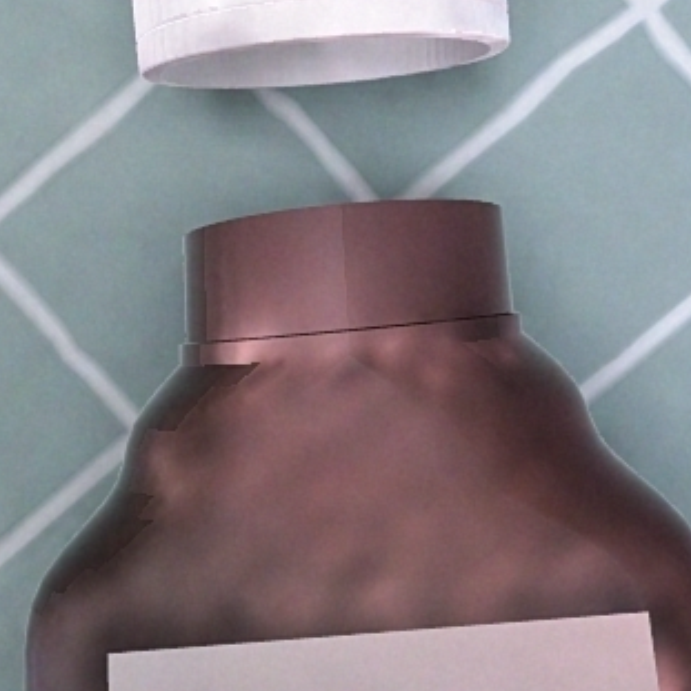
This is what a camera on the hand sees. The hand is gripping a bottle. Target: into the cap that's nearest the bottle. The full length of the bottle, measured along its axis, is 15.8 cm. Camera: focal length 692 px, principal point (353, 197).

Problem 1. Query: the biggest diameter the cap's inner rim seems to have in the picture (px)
330
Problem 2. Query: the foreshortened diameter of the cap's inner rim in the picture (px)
41
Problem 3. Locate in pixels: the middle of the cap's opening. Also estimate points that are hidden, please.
(326, 65)
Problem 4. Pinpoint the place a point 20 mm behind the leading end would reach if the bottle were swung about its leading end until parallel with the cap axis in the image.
(358, 395)
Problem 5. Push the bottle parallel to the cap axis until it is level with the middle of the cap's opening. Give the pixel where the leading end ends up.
(329, 65)
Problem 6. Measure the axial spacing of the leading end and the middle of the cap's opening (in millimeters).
18.5
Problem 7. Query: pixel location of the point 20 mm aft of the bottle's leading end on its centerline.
(358, 405)
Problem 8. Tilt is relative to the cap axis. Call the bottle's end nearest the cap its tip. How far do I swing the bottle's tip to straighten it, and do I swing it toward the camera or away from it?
14°, toward the camera
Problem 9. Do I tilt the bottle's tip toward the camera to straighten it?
Yes.
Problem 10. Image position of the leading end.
(343, 227)
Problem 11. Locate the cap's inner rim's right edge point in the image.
(488, 52)
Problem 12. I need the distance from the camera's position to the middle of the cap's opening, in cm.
8.0 cm
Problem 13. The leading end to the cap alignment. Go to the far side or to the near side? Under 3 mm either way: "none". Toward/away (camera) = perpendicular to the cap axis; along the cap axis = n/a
none
